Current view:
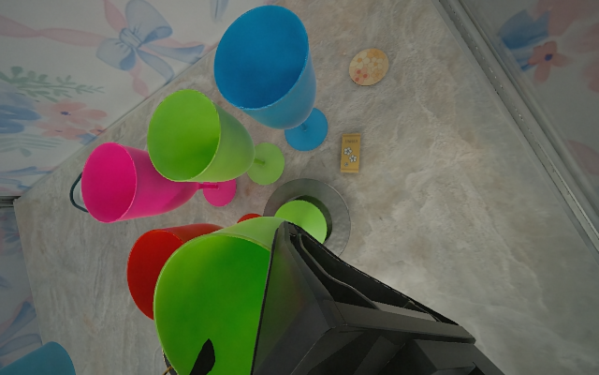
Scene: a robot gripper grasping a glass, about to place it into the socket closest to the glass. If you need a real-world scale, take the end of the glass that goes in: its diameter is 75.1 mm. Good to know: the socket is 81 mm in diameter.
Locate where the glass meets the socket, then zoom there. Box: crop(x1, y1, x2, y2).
crop(130, 115, 390, 375)
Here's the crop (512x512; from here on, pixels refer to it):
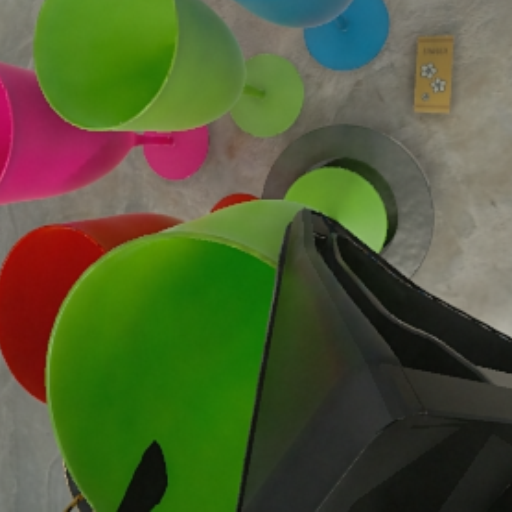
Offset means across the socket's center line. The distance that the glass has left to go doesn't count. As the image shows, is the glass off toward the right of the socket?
No
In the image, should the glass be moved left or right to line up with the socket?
Right
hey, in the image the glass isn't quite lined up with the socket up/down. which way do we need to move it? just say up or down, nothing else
up
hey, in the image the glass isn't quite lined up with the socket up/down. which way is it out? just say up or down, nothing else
down
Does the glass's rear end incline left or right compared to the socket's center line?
right
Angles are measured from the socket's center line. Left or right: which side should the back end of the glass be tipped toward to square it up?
Left
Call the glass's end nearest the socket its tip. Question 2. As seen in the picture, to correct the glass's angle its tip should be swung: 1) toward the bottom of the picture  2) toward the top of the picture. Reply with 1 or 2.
1
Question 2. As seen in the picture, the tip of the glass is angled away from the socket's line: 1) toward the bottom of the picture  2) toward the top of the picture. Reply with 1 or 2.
2
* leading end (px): (332, 221)
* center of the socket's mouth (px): (341, 213)
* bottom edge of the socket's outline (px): (341, 270)
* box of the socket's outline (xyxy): [289, 157, 398, 270]
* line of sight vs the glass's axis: 19 degrees
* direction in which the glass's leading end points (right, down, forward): [0.19, -0.05, 0.98]
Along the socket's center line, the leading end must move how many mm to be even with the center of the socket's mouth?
Unclear from this far: roughly 3 to 30 mm. A closer look would settle it.
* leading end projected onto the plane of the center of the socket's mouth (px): (337, 218)
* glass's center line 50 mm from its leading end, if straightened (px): (308, 238)
